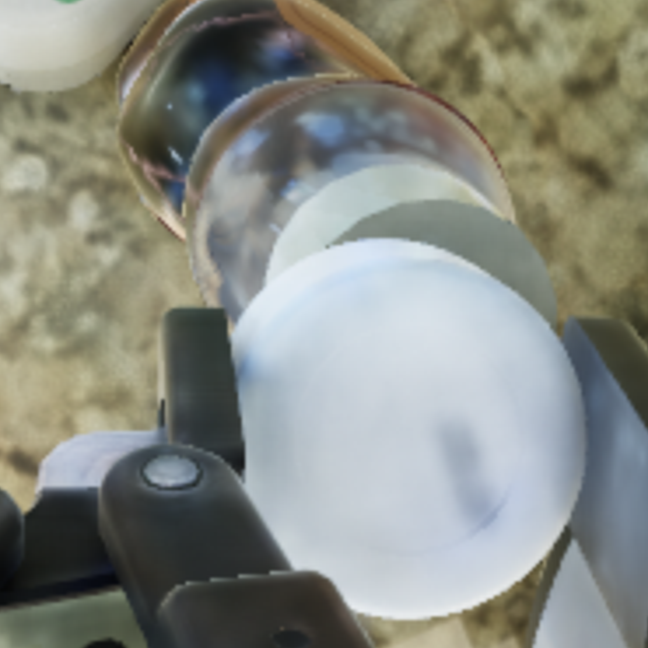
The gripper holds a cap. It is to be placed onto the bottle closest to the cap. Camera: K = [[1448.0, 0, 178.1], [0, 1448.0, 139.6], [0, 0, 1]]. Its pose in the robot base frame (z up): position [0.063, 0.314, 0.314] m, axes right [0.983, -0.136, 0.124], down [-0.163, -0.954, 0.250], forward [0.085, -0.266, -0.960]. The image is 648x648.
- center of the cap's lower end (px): [383, 408]
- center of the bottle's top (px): [423, 331]
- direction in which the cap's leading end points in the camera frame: [0.00, 0.01, 1.00]
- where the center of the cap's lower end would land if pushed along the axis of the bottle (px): [361, 372]
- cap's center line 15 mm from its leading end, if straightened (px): [418, 466]

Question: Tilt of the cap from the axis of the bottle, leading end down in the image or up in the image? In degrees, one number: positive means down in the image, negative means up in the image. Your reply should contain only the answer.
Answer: 15

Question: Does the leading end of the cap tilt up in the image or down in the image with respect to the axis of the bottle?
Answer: down

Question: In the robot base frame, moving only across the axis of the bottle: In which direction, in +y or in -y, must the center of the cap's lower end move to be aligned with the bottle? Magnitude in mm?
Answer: +y, 4.1 mm

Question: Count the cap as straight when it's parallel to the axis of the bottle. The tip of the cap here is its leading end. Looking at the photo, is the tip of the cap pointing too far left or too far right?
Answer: It's pointing too far right.

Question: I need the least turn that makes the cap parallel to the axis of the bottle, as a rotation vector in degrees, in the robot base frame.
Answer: [16, 5, 0]

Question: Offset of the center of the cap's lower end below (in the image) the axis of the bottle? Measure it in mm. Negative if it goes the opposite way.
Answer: 5.2

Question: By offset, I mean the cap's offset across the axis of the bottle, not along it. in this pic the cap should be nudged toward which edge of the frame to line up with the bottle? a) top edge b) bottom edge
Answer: a

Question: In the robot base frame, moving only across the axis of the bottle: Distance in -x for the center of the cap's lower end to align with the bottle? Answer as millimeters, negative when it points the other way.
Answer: -8.5

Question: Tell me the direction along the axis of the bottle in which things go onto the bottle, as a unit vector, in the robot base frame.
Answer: [0.00, 0.00, -1.00]

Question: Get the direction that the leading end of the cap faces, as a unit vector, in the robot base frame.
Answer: [0.08, -0.27, -0.96]
